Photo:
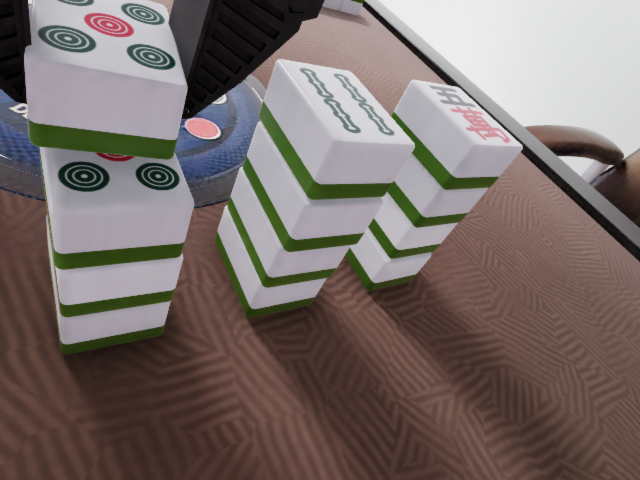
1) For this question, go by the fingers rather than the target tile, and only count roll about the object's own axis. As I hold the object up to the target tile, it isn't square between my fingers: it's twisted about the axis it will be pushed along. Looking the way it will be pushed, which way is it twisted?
Clockwise
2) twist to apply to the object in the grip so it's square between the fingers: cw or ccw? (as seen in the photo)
ccw
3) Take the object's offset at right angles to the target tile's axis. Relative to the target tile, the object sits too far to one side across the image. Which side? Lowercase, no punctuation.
left
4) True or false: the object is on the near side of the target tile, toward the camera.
False
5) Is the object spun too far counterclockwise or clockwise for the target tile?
Clockwise
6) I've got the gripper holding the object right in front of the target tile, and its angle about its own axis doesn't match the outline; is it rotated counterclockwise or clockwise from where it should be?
It's rotated 7° clockwise from where it should be.
